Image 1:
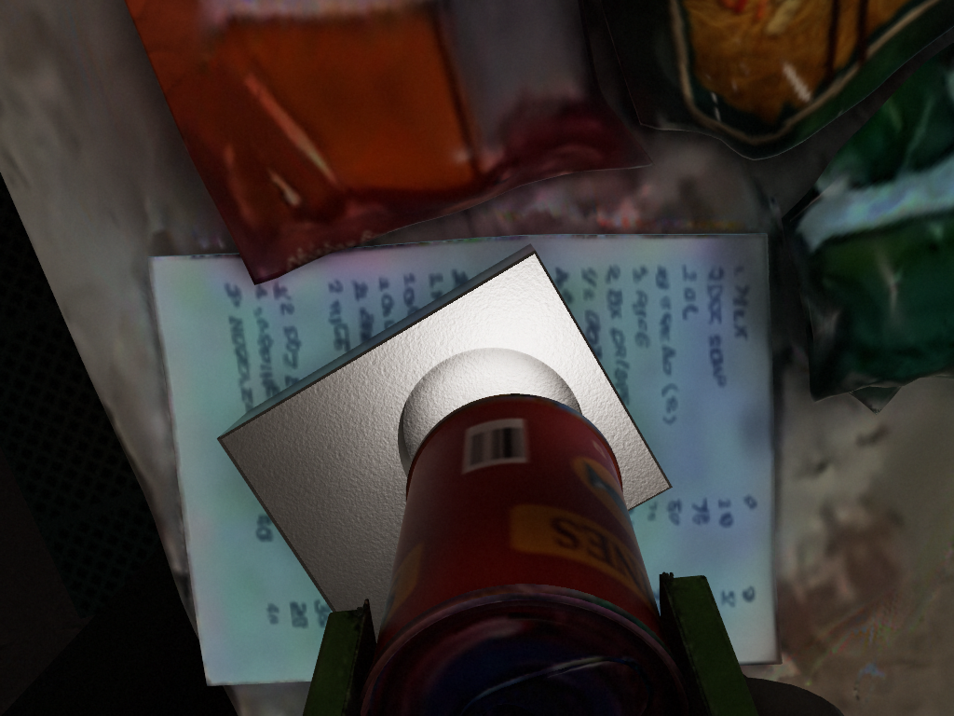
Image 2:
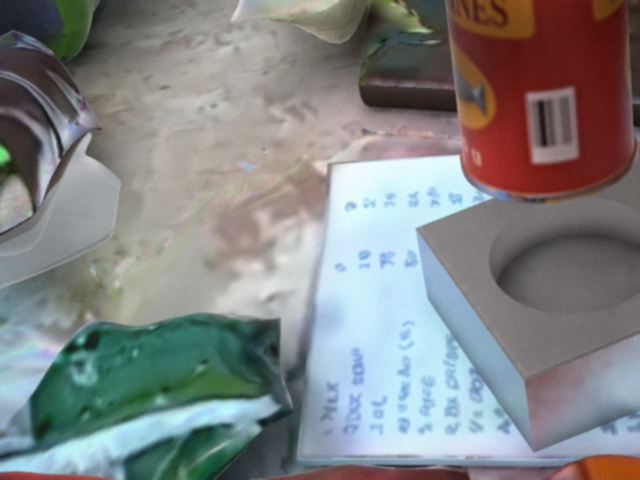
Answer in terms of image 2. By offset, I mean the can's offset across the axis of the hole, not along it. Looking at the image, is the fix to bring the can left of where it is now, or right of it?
The fix is to bring it right.

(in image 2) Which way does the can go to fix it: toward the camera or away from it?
Toward the camera, 4 mm.

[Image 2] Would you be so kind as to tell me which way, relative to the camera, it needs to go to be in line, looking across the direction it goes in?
Toward the camera

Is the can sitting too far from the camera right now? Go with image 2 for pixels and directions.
Yes

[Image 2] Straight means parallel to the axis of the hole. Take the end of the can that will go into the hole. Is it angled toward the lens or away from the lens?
Toward the lens

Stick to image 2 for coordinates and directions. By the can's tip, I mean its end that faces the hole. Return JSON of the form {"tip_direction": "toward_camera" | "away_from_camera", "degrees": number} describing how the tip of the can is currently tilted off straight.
{"tip_direction": "toward_camera", "degrees": 8}

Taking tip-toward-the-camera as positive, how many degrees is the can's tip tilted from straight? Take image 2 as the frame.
8 degrees
